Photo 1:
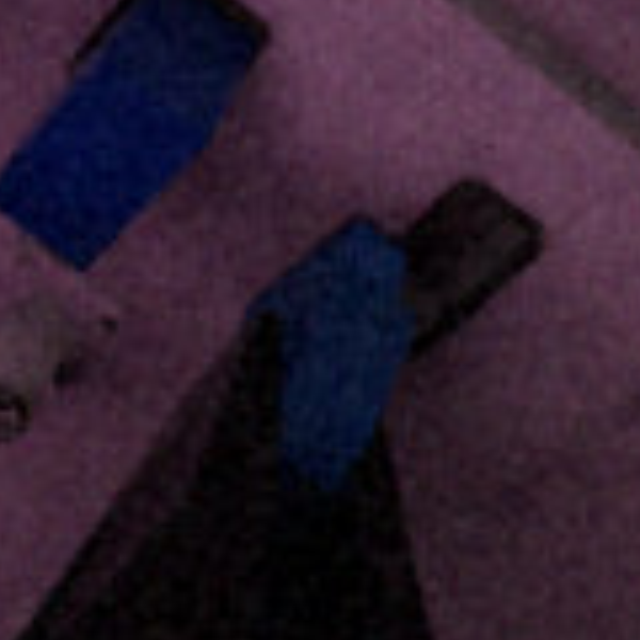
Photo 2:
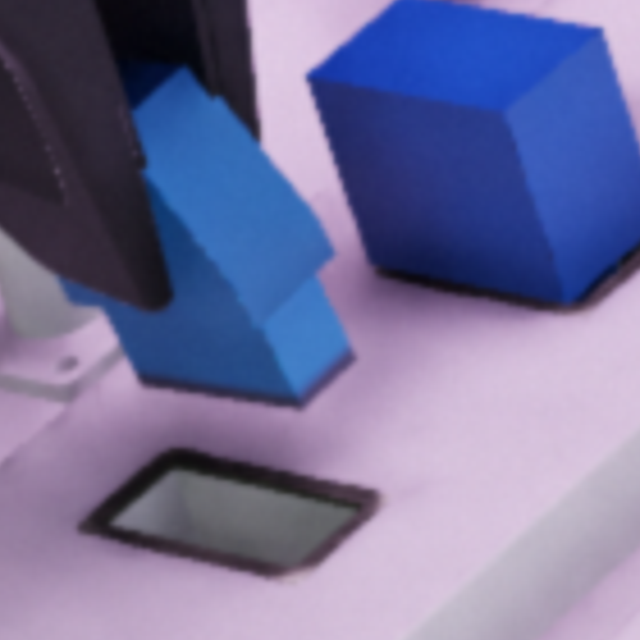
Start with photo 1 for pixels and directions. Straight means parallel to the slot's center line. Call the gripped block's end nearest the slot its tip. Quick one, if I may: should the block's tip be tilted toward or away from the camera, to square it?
Away
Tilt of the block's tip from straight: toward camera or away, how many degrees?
Toward, 6°
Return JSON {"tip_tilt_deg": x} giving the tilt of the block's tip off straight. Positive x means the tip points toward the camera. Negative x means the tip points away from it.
{"tip_tilt_deg": 6}
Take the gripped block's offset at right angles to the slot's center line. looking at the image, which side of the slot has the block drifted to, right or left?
left
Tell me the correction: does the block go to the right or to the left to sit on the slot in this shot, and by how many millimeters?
To the right, 11.2 millimeters
